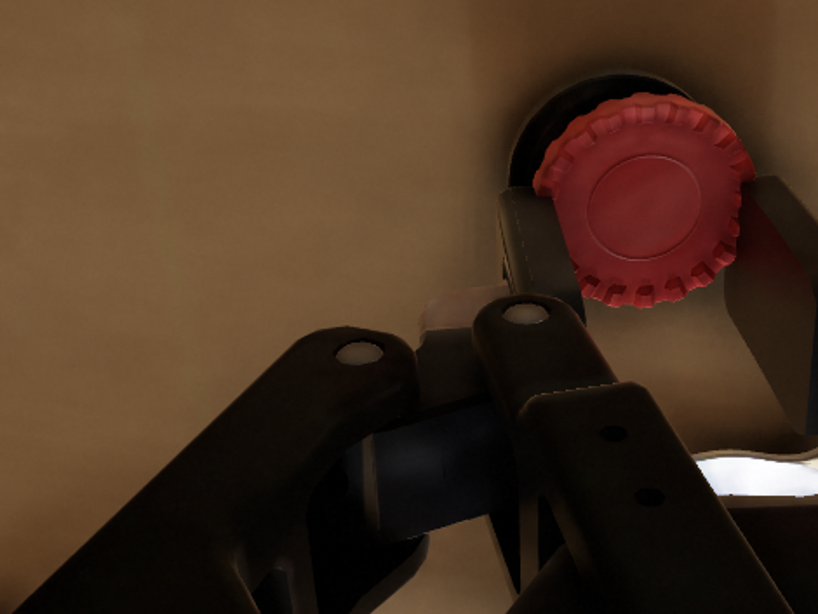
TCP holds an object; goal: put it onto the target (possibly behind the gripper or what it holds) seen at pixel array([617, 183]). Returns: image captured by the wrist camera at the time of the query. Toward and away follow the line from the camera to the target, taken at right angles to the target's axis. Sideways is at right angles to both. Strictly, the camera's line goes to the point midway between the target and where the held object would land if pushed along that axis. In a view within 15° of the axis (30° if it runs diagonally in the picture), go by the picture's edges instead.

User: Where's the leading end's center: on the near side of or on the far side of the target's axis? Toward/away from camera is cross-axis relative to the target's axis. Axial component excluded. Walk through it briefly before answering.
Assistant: Leading end at (639, 196), target at (617, 183)
Gap along the axis ≈ 3.3 mm
Pushed straight on, it lands at (636, 189)
Its miss has a component of 13.3 px to the far side
Scale that way ≈ 6.47 px/mm
Offset = 13.3 / 6.47 = 2.1 mm
Answer: Far side

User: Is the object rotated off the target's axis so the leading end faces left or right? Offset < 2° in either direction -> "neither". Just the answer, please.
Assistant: neither

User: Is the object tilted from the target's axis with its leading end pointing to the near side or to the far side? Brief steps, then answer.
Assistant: If it were straight, the object would be seen about 19° from end-on
It's seen about 28° from end-on
Its rear end leans 28 - 19 = 9° to the far side, so its leading end points to the near side
Answer: Near side
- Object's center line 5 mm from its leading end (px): (646, 211)
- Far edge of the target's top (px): (659, 275)
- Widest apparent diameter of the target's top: 221 px
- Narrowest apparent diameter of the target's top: 206 px
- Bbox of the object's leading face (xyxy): [529, 90, 747, 292]
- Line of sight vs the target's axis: 18°
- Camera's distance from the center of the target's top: 17.4 cm
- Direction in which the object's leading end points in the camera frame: [-0.08, -0.49, 0.87]
